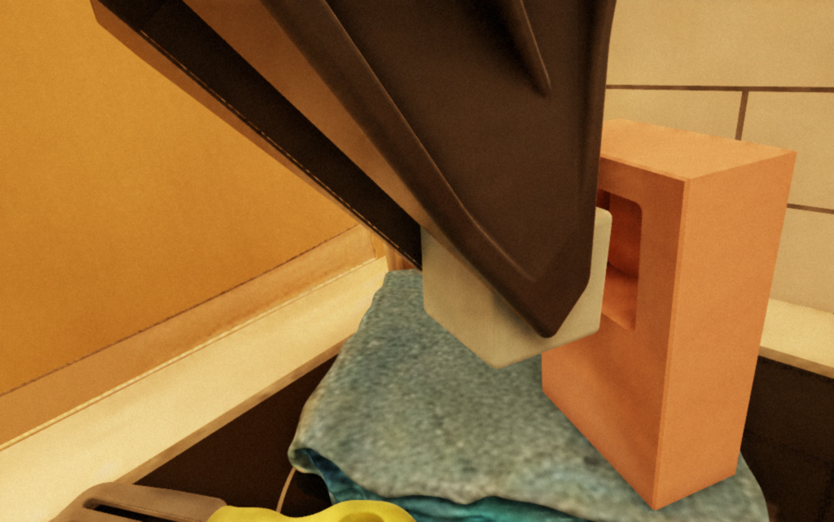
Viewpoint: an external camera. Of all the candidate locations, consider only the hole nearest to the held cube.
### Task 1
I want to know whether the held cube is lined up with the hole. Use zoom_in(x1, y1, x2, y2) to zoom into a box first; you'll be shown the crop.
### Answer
zoom_in(390, 70, 770, 450)
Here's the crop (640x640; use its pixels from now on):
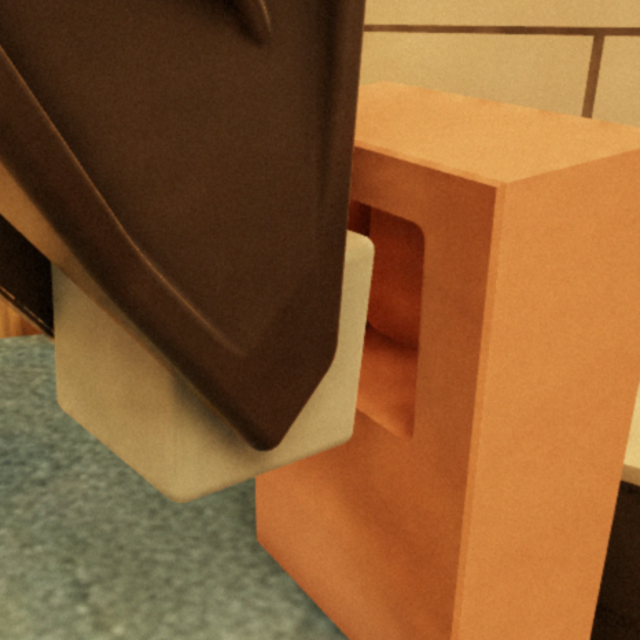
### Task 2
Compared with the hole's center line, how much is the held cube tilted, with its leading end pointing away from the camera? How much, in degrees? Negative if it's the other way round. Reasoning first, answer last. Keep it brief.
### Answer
If it were straight, the held cube would be seen about 60° from end-on
It's seen about 50° from end-on
Its rear end leans 60 - 50 = 10° nearer to the camera, so its leading end points further from the camera
Final answer: 10
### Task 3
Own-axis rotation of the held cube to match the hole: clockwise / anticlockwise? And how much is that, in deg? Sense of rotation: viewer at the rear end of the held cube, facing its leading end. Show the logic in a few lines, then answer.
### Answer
Across its leading end, its midline runs from (279, 398) to (296, 209)
Matched to the hole, that would run from (279, 398) to (296, 209)
So it's rolled about 0°
Final answer: 0 degrees
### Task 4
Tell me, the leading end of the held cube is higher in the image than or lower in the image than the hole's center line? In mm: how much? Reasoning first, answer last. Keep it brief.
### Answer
Leading end at (287, 308), hole at (337, 299)
Gap along the axis ≈ 6.8 mm
Pushed straight in, it lands at (338, 293)
Its miss has a component of 5.3 px toward the top of the picture
Scale that way ≈ 8.71 px/mm
Offset = 5.3 / 8.71 = 0.6 mm
Final answer: 0.6 mm higher
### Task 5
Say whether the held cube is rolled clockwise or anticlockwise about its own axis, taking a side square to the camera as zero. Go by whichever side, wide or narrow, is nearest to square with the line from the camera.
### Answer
clockwise
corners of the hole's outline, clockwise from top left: (272, 168), (427, 227), (412, 447), (274, 350)
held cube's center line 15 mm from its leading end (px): (178, 335)
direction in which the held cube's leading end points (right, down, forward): [0.88, -0.20, 0.42]
